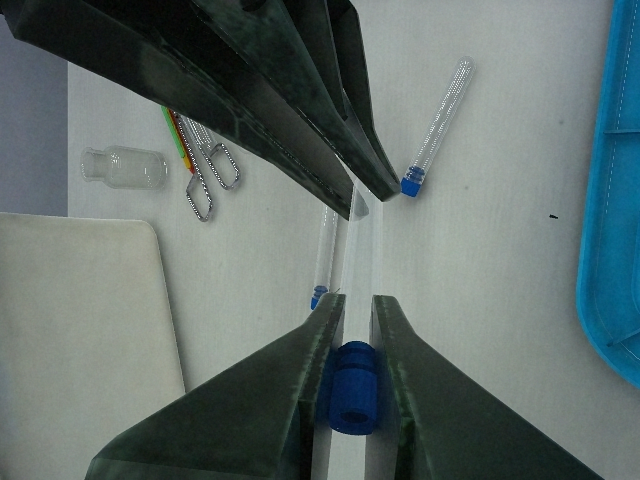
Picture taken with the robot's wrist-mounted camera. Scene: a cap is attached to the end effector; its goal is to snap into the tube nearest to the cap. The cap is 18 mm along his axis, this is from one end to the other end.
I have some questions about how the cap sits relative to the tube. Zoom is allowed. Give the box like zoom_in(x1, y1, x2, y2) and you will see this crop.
zoom_in(260, 220, 470, 430)
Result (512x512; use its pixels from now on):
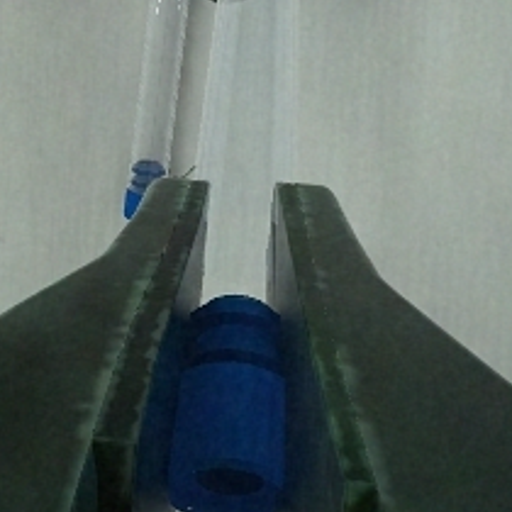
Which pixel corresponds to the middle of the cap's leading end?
[237, 317]
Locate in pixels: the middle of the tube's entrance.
[241, 246]
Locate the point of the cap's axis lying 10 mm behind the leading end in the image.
[233, 410]
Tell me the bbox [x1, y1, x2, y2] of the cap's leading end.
[186, 286, 289, 346]
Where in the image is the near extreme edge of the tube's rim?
[243, 211]
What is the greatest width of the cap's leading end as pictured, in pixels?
103
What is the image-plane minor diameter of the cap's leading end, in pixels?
60
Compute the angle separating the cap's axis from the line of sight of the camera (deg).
55
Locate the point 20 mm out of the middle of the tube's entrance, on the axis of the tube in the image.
[230, 408]
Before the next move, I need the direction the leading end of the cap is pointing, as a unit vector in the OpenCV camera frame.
[0.11, -0.65, 0.75]
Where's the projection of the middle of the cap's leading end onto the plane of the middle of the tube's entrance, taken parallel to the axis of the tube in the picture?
[242, 243]
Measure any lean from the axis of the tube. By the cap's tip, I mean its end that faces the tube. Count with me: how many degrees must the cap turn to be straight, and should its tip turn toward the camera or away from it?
5 degrees, away from the camera.
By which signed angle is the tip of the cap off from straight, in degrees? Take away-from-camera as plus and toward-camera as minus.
-5°
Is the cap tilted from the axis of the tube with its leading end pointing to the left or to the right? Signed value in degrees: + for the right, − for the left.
-1
